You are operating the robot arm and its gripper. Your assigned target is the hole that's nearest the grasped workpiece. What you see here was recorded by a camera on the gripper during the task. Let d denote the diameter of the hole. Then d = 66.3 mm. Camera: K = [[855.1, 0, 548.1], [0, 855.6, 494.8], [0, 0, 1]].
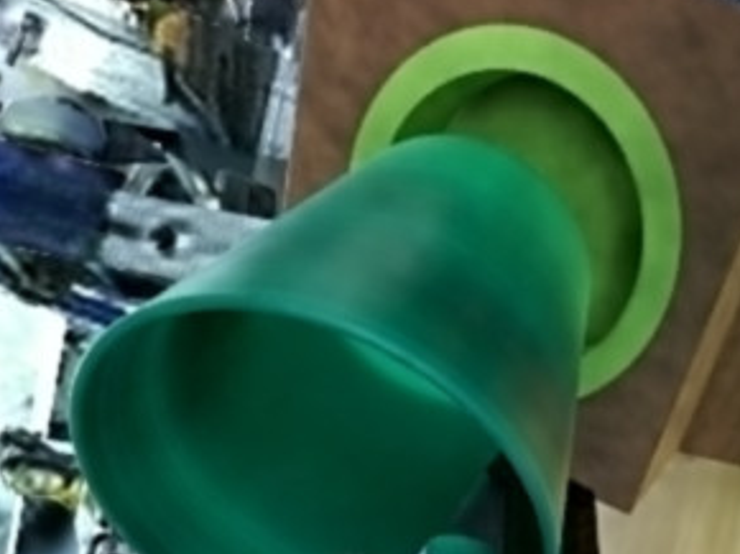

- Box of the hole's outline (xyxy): [376, 69, 642, 375]

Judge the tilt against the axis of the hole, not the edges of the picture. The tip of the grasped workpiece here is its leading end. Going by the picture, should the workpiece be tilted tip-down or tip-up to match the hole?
tip-down

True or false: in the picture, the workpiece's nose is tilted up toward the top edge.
True
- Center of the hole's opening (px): (501, 233)

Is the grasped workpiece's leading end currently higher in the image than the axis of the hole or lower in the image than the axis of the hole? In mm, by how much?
3.4 mm lower

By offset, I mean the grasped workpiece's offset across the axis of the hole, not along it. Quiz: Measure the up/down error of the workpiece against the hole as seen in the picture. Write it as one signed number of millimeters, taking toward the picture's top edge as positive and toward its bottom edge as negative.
-3.4 mm
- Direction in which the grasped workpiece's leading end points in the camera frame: [0.21, -0.67, 0.72]
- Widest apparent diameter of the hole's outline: 310 px
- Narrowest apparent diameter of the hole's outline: 263 px

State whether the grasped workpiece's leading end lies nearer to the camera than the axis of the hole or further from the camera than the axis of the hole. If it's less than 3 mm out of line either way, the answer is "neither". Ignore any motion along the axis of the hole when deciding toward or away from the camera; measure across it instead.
Further

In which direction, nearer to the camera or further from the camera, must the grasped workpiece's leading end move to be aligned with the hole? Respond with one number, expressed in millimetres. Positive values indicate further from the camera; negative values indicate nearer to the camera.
-5.1
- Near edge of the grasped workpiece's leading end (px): (580, 221)
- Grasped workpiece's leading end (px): (465, 262)
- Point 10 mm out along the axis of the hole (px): (481, 239)
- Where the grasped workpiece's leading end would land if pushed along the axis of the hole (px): (487, 254)
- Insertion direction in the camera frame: [0.39, -0.39, 0.83]

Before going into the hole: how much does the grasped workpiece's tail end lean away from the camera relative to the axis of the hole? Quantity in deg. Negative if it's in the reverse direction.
-3
